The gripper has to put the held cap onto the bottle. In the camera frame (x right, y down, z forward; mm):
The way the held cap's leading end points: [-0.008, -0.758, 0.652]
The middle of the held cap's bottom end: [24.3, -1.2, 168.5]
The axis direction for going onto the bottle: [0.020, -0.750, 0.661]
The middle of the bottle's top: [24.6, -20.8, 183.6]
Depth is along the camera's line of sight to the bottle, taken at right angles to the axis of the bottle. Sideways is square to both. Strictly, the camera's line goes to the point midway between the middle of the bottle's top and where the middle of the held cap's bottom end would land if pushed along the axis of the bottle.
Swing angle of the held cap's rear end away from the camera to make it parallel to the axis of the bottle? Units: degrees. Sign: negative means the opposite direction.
-1
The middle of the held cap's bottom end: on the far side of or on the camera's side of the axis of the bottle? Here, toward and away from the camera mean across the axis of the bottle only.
Far side
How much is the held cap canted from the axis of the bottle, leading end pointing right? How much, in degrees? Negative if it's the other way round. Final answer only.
-1
